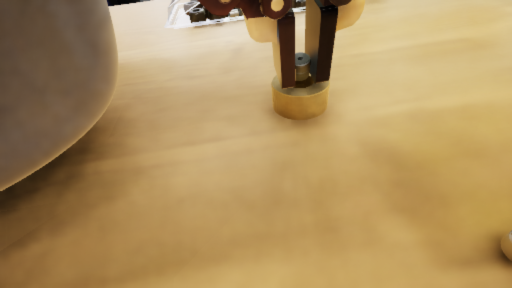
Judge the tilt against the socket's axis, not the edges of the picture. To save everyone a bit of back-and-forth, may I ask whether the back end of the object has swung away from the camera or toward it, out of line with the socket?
Toward

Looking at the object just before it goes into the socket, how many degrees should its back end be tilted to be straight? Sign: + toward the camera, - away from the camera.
-17°
